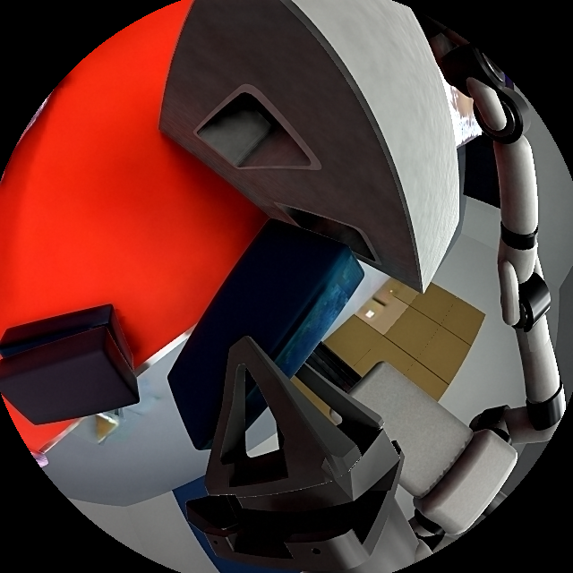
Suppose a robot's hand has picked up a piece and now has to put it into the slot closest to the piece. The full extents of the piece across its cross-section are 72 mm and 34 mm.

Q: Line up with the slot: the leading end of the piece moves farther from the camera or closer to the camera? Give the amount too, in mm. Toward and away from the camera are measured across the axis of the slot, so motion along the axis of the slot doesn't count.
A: Hard to tell from this view: probably between 7.0 mm closer and 4.0 mm farther. A closer look or another angle would help.

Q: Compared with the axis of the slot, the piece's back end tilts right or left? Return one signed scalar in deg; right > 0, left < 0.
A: 0

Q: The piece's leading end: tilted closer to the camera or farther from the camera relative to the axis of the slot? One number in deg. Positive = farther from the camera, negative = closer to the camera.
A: 3

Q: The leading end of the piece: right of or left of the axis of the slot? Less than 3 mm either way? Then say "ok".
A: ok
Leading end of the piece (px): (315, 240)
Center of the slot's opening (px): (323, 229)
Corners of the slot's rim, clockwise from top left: (276, 203), (358, 229), (377, 263), (302, 229)
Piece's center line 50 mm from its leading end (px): (269, 305)
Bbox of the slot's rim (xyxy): [276, 203, 377, 263]
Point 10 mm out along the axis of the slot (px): (314, 241)
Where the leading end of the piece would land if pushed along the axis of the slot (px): (323, 229)
